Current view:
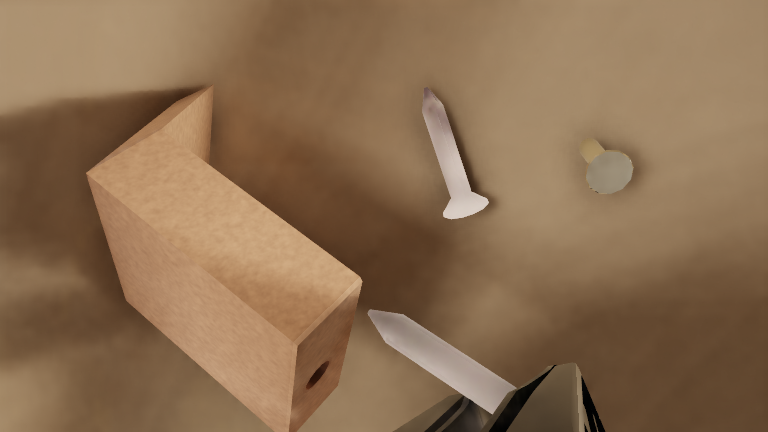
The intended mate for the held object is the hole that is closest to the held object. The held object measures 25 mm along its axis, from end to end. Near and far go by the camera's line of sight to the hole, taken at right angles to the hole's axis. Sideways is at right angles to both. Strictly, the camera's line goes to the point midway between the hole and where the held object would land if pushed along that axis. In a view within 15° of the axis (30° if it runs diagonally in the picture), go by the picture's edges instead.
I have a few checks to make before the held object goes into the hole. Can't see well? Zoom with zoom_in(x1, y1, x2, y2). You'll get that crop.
zoom_in(250, 92, 590, 432)
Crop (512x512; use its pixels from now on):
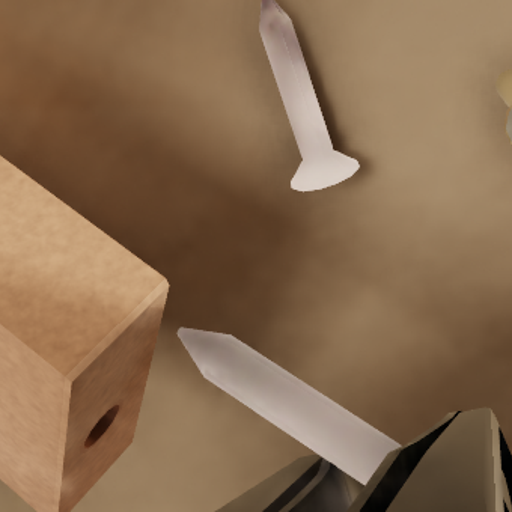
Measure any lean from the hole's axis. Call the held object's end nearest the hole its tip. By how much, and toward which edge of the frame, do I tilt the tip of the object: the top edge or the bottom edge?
3° toward the top edge
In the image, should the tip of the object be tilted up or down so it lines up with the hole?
up
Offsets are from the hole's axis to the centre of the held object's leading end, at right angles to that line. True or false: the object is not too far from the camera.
True
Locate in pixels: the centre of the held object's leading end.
(179,330)
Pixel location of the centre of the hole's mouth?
(101,426)
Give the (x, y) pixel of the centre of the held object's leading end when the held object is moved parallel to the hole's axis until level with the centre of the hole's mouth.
(159,315)
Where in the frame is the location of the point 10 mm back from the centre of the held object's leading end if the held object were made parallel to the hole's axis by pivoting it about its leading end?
(271,400)
